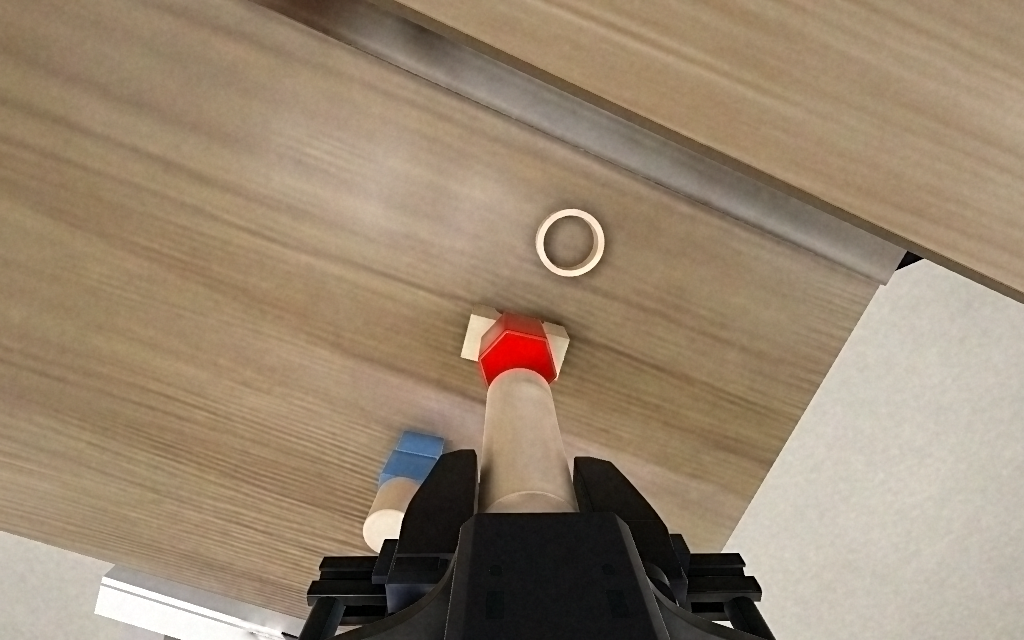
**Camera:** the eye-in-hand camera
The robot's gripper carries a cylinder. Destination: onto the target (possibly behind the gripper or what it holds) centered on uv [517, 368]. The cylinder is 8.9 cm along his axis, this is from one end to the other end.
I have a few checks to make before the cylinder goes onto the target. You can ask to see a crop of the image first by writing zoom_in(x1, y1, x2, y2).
zoom_in(360, 260, 680, 580)
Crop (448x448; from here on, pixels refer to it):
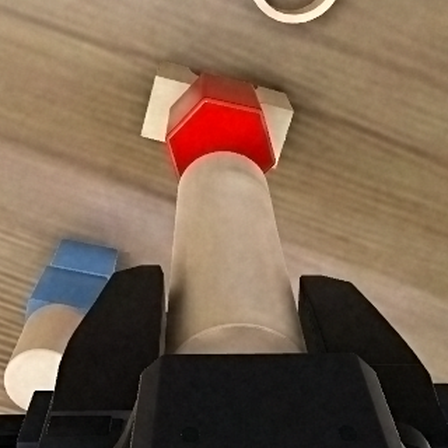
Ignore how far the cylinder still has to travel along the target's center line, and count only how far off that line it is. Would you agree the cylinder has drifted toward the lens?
No
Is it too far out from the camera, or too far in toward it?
Too far out from the camera, 4 mm.
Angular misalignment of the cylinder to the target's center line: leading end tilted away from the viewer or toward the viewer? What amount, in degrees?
0 deg
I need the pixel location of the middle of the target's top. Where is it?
(220, 151)
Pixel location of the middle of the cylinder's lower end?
(222, 191)
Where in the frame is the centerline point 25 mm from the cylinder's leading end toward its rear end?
(226, 228)
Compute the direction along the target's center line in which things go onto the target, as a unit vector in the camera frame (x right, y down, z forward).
[-0.02, -0.26, 0.97]
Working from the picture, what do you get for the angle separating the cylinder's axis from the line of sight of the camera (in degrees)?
25 deg
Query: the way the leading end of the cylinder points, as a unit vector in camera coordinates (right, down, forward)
[-0.02, -0.26, 0.96]
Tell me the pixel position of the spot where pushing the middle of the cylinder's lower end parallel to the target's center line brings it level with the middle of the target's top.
(220, 162)
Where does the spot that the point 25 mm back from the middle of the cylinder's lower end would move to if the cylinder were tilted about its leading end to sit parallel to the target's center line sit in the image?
(225, 228)
